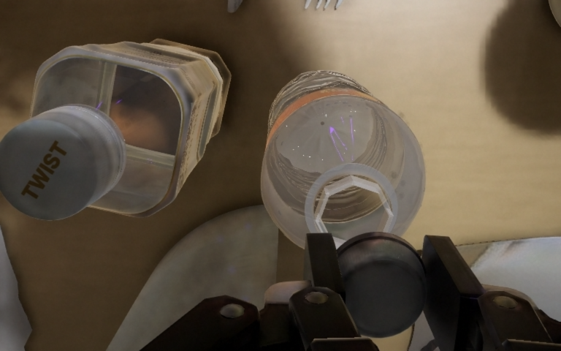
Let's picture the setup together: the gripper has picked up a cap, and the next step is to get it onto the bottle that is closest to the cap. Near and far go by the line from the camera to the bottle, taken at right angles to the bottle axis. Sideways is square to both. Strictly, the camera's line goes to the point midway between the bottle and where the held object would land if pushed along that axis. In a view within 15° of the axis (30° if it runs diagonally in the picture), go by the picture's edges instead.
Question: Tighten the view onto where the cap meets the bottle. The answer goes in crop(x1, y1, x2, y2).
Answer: crop(230, 91, 490, 351)
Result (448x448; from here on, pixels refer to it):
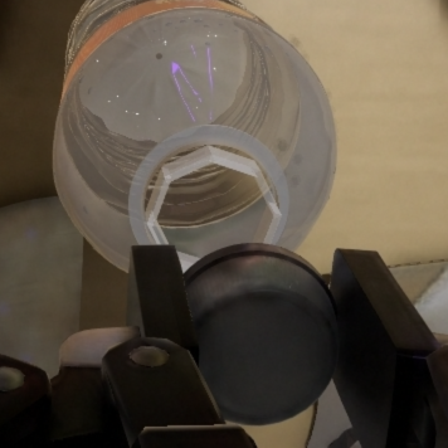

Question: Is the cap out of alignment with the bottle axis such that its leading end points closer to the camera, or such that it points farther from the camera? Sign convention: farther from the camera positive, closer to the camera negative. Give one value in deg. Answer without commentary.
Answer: -4

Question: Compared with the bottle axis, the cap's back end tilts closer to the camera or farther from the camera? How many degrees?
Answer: Farther, 4°

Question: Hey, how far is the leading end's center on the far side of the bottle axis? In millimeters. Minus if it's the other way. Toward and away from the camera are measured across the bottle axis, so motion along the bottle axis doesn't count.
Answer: 13.6

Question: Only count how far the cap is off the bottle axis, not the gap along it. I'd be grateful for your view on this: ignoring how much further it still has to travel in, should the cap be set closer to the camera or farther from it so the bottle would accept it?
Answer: closer

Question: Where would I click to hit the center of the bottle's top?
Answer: (214, 219)

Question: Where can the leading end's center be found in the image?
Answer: (248, 323)

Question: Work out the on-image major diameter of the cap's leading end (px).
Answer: 174 px

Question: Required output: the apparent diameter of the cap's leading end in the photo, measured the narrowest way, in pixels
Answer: 156 px

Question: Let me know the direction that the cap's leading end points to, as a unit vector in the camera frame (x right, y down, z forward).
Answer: [-0.01, -0.31, 0.95]

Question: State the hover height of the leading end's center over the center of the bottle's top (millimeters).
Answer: 17.2 mm

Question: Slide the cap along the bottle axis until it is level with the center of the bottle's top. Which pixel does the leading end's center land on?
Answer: (235, 285)

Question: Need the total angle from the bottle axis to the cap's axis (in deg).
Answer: 4°
